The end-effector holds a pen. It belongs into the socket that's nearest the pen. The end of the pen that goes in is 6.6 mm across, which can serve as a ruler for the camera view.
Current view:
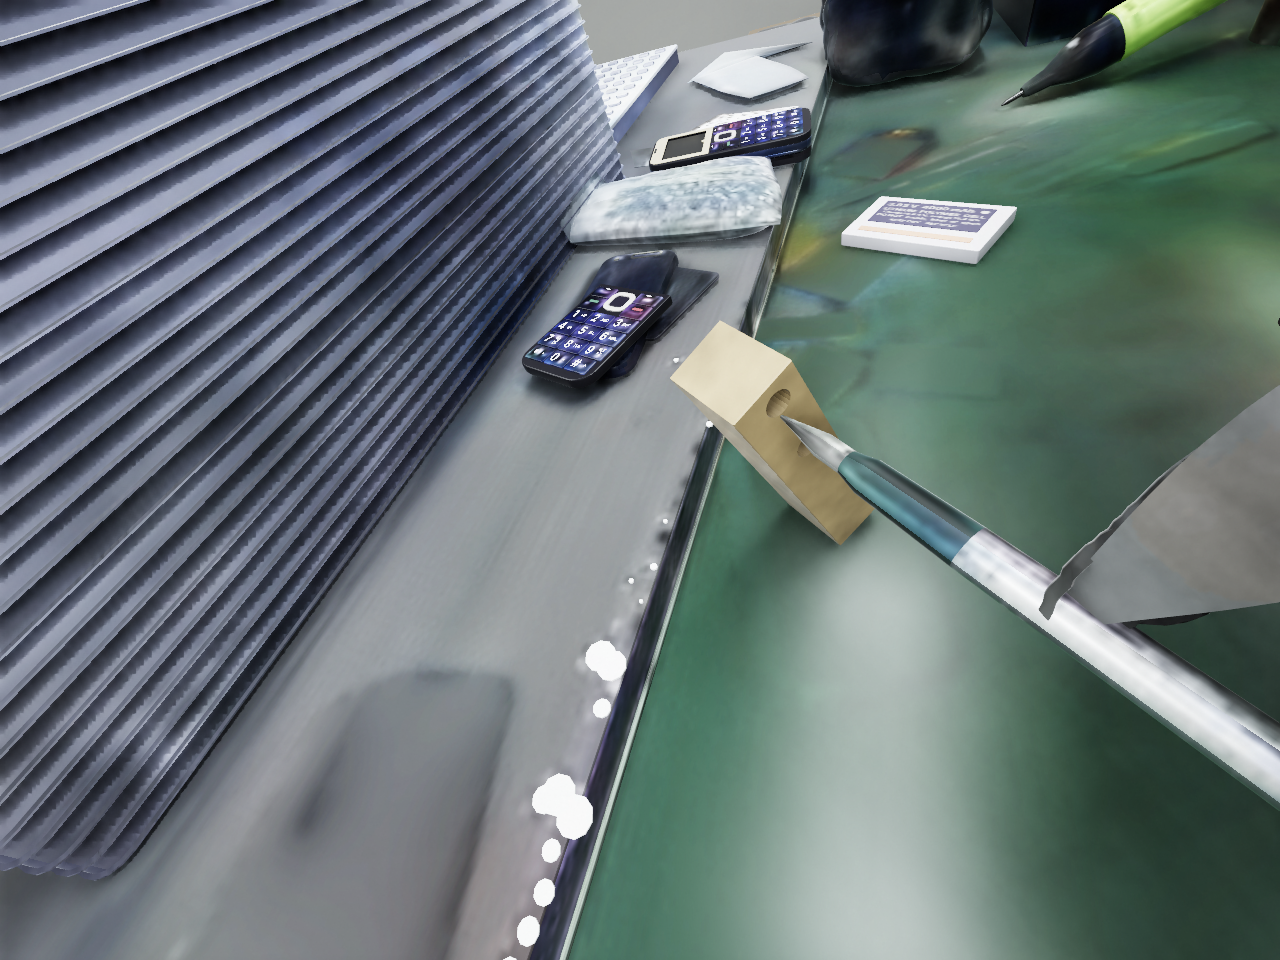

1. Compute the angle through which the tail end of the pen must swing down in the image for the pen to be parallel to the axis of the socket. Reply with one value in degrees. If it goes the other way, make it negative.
-1
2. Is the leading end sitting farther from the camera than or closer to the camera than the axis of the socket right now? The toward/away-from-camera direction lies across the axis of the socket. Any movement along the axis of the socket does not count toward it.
Farther
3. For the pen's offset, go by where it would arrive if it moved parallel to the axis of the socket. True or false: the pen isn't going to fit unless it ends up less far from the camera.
True
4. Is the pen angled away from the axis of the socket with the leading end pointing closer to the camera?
Yes
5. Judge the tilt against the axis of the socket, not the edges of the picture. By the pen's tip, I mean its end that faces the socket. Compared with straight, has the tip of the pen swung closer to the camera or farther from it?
closer
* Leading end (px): [781, 416]
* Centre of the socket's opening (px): [778, 403]
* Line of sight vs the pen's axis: 60 degrees
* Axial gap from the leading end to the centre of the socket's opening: 1.9 mm
